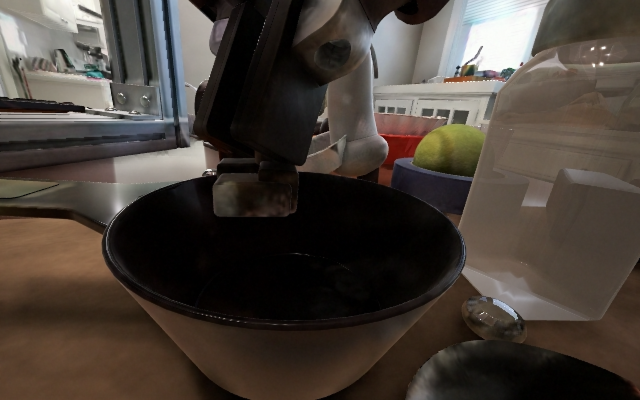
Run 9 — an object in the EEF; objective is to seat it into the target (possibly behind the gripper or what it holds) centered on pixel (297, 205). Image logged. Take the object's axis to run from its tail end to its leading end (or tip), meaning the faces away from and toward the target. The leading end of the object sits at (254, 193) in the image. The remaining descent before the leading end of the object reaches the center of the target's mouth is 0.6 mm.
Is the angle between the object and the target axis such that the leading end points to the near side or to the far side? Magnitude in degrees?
0 degrees

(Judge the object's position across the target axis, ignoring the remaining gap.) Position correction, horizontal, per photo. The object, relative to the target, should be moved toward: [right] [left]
Right

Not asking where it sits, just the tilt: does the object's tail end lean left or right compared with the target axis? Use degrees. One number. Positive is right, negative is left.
1

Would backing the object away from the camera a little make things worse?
Yes

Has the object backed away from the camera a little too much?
Yes
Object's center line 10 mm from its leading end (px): (254, 162)
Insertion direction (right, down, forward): [-0.08, 0.94, 0.34]
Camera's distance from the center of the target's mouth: 7.6 cm
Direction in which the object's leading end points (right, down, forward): [-0.10, 0.93, 0.34]
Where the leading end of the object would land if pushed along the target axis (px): (254, 194)
